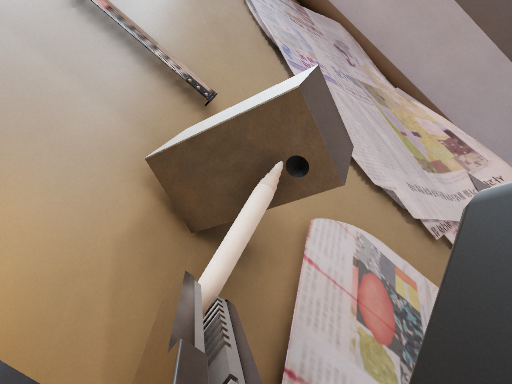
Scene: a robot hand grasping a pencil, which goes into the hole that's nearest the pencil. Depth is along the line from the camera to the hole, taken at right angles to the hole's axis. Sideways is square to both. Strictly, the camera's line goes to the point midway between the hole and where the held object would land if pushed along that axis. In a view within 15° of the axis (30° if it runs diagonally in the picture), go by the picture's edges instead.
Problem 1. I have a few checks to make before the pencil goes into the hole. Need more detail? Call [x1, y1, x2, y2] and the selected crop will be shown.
[230, 110, 340, 220]
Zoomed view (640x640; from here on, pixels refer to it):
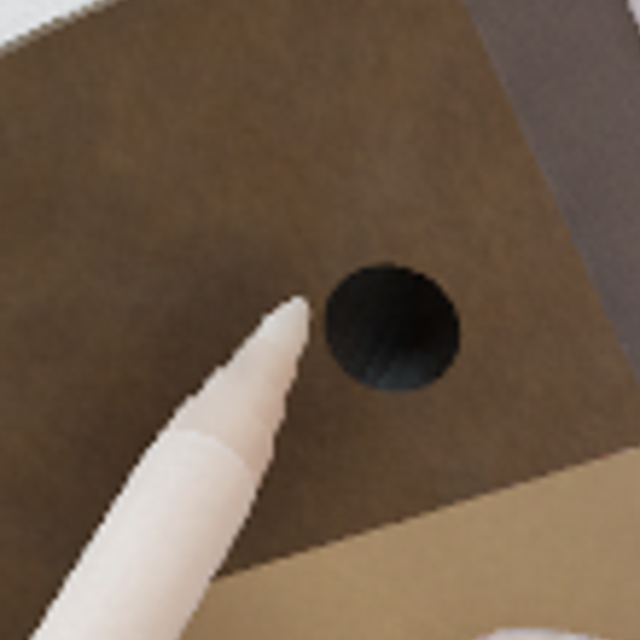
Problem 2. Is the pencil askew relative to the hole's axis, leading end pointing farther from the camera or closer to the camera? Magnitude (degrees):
23° closer
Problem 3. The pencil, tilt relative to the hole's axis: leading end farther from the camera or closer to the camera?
closer
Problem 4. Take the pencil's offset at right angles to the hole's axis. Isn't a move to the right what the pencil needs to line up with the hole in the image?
Yes
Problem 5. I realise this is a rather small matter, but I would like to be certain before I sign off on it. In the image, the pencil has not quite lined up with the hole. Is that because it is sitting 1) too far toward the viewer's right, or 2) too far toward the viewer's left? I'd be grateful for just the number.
2
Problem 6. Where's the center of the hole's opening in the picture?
x=391, y=329
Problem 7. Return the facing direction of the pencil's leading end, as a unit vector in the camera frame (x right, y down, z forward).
[0.43, -0.71, 0.56]
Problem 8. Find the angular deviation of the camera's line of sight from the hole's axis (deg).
27
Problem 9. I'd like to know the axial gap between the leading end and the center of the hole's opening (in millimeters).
2.5
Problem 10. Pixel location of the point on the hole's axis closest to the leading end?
x=383, y=343
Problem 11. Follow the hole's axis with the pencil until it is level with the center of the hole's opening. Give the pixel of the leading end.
x=309, y=290
